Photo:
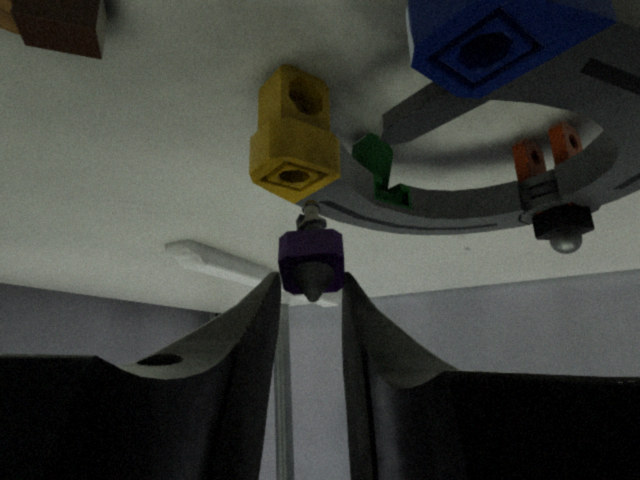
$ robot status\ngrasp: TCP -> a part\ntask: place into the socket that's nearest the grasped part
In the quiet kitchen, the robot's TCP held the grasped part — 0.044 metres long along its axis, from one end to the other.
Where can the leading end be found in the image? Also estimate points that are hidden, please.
(311, 204)
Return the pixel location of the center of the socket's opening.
(294, 177)
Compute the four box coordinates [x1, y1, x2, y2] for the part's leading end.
[302, 198, 319, 210]
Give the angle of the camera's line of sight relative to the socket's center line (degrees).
65
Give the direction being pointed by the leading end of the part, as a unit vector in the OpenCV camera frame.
[-0.03, -0.74, 0.67]
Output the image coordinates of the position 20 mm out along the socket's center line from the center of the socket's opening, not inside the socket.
(294, 226)
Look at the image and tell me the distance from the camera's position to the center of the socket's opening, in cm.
16.6 cm
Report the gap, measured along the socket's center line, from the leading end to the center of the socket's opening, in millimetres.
12
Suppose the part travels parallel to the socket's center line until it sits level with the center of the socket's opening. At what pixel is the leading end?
(310, 177)
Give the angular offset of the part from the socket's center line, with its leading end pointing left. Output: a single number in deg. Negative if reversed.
0
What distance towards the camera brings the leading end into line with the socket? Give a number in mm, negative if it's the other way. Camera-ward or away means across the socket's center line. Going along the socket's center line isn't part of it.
-1
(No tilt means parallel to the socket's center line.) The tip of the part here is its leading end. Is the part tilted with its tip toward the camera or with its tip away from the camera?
It's tilted 25° with its tip away from the camera.
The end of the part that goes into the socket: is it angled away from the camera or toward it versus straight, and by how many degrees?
Away from the camera, 25°
